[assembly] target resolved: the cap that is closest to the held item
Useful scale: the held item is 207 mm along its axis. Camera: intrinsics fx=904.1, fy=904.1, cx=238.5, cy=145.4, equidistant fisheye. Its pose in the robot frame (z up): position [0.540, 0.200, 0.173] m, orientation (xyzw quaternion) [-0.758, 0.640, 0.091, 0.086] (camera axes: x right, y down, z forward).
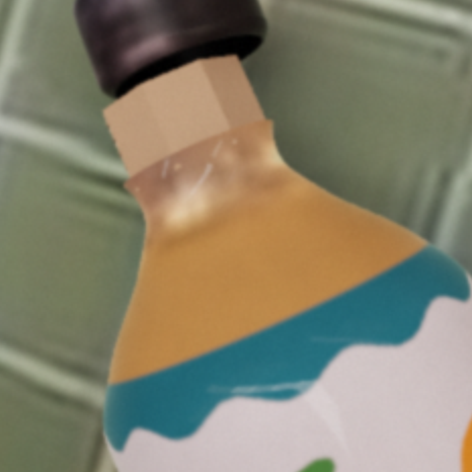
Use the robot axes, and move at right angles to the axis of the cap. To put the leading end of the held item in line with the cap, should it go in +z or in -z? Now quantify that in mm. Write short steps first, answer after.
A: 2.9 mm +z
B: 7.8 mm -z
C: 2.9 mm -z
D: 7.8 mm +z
Move right ≈ 4.2 mm, along [0.50, -0.82, -0.26]
Move away from the camera ≈ 1.9 mm, along [-0.14, 0.22, -0.97]
z: 4.2 × -0.26 + 1.9 × -0.97 = -2.9 mm
=> C

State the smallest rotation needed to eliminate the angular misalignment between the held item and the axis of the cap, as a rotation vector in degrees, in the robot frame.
[0, 0, -3]

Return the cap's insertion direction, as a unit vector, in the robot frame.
[0.85, 0.52, -0.01]

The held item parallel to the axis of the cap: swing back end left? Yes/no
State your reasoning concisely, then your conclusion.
Leading end at [169, 88]
50 mm back along its center line: [294, 373]
If it were straight, that would be at [280, 379]
The difference has a component of 15.0 px right
At about 6.3 px/mm, that's 15.0 / 6.3 = 2.4 mm
Its back end leans asin(2.4 / 50) = 3° that way, so its leading end points left
=> Yes

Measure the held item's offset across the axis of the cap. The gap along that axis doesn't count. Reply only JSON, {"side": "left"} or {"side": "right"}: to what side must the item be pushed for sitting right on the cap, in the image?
{"side": "right"}

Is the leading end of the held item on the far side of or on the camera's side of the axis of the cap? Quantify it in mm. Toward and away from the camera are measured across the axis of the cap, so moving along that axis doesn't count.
Camera's side, 1.9 mm

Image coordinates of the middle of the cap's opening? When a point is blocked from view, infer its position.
[188, 67]

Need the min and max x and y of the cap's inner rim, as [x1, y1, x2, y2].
[113, 33, 262, 98]

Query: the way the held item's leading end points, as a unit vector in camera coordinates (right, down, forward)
[-0.40, -0.91, 0.12]

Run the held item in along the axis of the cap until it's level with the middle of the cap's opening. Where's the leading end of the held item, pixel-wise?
[163, 74]
